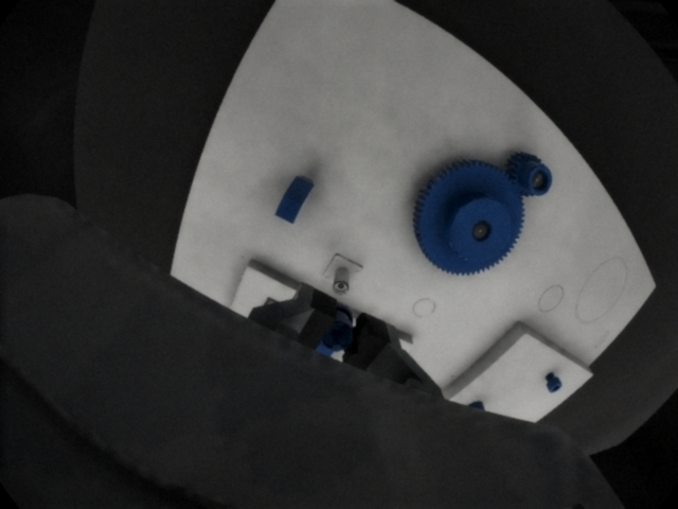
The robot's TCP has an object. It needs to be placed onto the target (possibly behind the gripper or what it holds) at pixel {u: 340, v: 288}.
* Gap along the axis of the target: 30.2 mm
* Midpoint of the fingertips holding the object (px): (339, 316)
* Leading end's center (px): (335, 317)
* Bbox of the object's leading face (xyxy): [317, 302, 352, 332]
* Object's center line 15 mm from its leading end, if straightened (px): (332, 342)
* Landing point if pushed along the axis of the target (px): (339, 280)
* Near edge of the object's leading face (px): (336, 302)
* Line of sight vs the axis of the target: 34 degrees
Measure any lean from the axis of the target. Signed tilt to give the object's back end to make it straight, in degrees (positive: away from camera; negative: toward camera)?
+12°
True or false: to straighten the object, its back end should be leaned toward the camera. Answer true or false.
false
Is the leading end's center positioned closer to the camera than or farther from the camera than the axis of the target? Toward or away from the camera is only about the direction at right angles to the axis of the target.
Closer
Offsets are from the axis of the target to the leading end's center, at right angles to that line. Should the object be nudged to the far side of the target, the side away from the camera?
Yes
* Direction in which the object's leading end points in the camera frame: [-0.03, -0.27, 0.96]
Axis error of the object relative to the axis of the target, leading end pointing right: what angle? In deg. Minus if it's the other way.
-4
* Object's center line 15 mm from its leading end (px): (336, 336)
